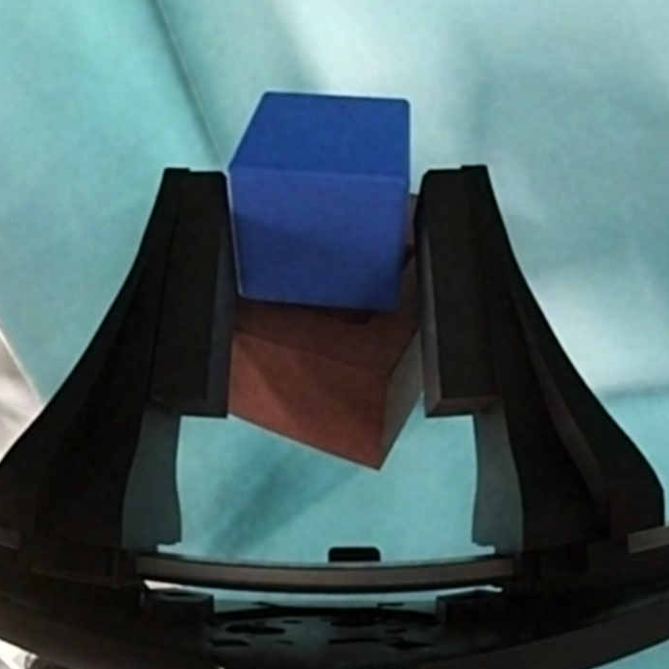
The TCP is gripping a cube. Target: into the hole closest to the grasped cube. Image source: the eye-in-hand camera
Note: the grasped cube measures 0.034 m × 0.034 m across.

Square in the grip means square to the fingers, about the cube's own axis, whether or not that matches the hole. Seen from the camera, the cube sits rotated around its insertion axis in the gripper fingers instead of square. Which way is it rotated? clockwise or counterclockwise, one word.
clockwise
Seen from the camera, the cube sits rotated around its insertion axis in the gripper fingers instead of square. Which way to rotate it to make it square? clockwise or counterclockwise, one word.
counterclockwise
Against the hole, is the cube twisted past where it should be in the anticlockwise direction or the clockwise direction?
anticlockwise
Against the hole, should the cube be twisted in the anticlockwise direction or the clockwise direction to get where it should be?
clockwise
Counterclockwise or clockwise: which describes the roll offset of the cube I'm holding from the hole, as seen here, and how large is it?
Counterclockwise, 19°.
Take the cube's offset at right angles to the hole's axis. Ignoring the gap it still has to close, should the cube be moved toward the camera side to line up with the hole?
No
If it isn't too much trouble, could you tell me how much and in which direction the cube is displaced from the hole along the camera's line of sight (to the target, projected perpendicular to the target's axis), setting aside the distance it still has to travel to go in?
10.4 mm toward the camera
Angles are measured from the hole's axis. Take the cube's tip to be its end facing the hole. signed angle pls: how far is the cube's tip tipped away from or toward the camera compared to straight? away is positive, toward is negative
+8°
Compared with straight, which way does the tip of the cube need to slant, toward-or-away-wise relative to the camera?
Toward the camera
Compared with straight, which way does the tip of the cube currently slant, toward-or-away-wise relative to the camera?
Away from the camera
